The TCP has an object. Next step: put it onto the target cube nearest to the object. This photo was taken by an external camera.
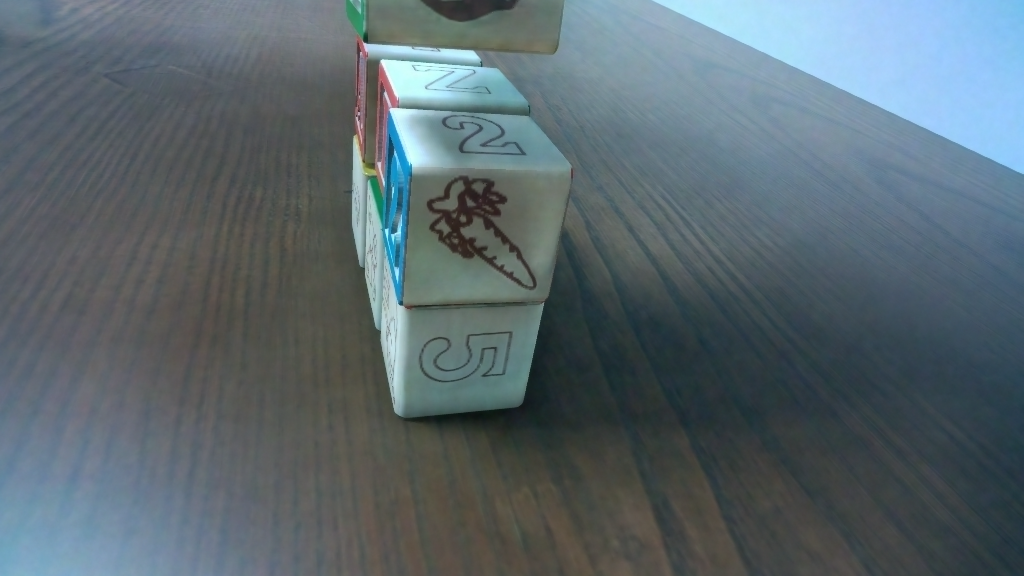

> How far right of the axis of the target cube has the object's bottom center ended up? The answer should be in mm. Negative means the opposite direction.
-7.6
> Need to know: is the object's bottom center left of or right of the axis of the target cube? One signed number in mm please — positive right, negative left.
-7.6
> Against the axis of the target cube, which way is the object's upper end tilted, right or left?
left
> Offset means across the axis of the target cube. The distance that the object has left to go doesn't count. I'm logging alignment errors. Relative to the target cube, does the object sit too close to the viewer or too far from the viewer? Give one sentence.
It sits too close to the viewer.
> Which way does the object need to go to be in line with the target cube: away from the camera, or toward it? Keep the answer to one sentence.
It needs to go away from the camera.
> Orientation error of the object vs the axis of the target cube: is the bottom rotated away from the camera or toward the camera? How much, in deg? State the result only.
toward, 4.3°
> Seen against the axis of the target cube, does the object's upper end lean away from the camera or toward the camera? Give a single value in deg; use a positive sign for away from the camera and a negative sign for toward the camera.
4.3
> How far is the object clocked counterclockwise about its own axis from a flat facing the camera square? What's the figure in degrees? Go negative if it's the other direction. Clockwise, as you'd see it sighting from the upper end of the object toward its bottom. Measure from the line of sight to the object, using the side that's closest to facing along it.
12.6
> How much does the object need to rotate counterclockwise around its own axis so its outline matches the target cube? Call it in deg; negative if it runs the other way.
-1.3
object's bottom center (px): (444, 36)
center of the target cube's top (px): (476, 134)
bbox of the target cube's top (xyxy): [387, 104, 576, 168]
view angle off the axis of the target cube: 70.4°
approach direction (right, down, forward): [-0.15, 0.83, 0.54]
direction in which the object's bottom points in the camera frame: [-0.11, 0.87, 0.48]
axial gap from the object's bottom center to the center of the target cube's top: 17.1 mm
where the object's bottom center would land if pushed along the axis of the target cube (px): (436, 132)
